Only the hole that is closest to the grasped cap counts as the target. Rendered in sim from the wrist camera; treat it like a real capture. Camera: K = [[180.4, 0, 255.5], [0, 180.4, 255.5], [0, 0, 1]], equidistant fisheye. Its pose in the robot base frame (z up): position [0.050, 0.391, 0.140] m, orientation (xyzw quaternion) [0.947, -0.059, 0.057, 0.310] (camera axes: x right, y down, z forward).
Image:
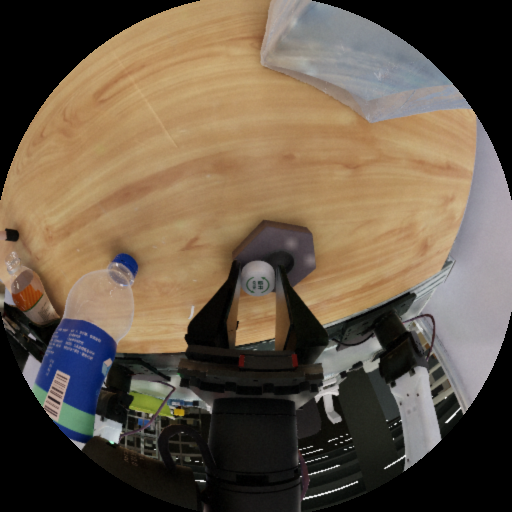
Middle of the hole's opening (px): [278, 265]
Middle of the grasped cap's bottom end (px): [258, 274]
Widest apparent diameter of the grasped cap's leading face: 33 px
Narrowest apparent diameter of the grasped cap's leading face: 26 px
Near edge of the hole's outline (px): [274, 252]
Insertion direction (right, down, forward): [-0.15, -0.58, 0.80]
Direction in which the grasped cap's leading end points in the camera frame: [0.02, -0.54, 0.84]
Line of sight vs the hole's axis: 42 degrees
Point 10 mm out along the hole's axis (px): [280, 272]
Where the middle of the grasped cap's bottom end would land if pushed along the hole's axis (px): [257, 271]
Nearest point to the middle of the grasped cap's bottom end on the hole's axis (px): [279, 268]
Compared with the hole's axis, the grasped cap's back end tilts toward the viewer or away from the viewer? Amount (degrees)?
Toward, 6 degrees
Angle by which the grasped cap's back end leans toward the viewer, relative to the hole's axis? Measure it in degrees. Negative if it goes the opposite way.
+6
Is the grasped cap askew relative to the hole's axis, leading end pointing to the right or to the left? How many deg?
Right, 8 degrees
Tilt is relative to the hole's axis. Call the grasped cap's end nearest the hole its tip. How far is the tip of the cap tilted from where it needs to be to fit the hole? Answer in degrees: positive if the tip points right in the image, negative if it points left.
+8°
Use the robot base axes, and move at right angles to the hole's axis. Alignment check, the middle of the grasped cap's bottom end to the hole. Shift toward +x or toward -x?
+x
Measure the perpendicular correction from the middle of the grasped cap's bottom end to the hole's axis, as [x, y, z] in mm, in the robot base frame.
[20.1, 3.4, 0.0]
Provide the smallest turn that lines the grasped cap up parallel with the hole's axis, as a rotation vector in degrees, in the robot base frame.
[4, 9, 0]
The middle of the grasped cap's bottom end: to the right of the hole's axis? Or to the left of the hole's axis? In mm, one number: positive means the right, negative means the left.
-20
